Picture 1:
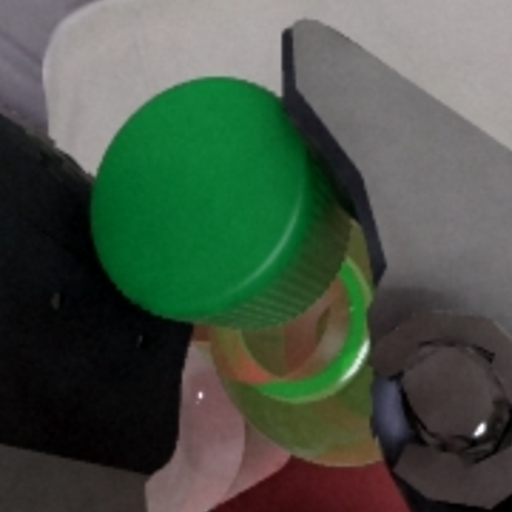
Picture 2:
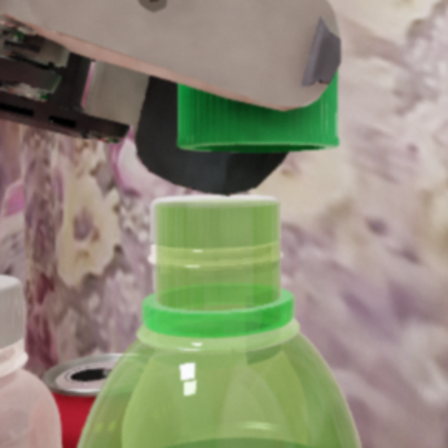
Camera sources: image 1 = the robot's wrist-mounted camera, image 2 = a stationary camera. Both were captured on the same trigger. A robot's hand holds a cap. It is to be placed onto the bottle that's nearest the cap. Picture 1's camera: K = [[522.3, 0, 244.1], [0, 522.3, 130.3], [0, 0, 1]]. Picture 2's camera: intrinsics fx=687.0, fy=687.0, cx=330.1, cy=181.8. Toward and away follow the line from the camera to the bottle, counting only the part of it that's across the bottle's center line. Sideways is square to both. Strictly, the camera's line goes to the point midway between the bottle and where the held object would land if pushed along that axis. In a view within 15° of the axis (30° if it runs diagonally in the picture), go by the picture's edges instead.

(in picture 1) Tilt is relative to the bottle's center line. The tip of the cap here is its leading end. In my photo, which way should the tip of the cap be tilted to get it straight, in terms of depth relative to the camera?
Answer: Away from the camera
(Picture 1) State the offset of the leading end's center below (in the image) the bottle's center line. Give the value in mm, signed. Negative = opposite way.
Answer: -10
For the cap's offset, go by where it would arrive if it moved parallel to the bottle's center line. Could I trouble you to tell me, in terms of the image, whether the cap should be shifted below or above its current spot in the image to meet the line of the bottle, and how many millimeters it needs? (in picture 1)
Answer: Below, 10 mm
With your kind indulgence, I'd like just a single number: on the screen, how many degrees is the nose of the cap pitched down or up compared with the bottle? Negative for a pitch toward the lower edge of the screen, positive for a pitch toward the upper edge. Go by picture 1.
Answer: +2°
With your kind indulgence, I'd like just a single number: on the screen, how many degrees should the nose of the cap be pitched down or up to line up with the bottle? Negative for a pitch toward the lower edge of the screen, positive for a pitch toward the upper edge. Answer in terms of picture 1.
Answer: -2°
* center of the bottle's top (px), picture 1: [285, 310]
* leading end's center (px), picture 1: [251, 222]
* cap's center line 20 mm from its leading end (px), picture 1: [190, 184]
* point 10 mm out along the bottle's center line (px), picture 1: [270, 304]
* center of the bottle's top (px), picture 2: [219, 296]
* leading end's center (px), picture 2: [259, 148]
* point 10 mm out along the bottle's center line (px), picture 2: [219, 248]
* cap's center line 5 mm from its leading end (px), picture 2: [259, 122]
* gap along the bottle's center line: 30 mm
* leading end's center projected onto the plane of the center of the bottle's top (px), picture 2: [260, 302]
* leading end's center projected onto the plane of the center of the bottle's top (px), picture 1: [299, 258]
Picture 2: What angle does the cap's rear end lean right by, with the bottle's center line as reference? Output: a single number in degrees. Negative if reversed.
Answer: 0
